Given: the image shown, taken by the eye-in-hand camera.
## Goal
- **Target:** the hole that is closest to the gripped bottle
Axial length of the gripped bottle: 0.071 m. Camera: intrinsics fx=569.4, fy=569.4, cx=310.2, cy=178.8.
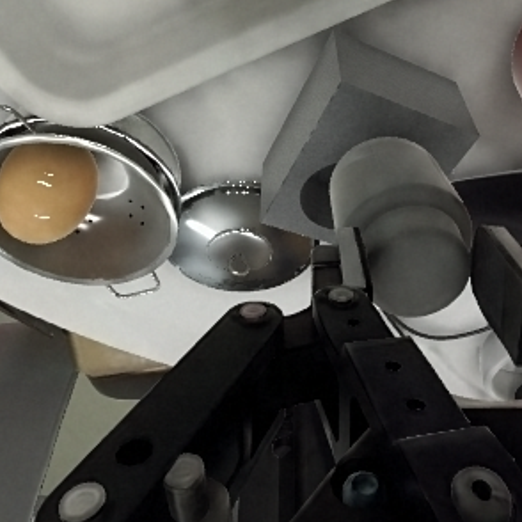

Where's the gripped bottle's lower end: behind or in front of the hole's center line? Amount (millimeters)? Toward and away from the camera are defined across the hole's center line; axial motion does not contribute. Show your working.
Leading end at (384, 185), hole at (349, 197)
Gap along the axis ≈ 20.8 mm
Pushed straight in, it lands at (377, 153)
Its miss has a component of 38.6 px toward the viewer
Scale that way ≈ 1.72 px/mm
Offset = 38.6 / 1.72 = 22.4 mm
So: 22.4 mm in front
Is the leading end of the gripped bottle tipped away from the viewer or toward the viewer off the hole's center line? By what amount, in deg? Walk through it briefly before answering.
If it were straight, the gripped bottle would be seen about 42° from end-on
It's seen about 21° from end-on
Its tail end leans 42 - 21 = 21° toward the viewer, so its leading end points away from the viewer
So: 21° away
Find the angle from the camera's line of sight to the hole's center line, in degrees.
43
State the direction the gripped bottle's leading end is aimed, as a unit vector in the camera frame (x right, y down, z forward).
[-0.01, -0.33, 0.94]
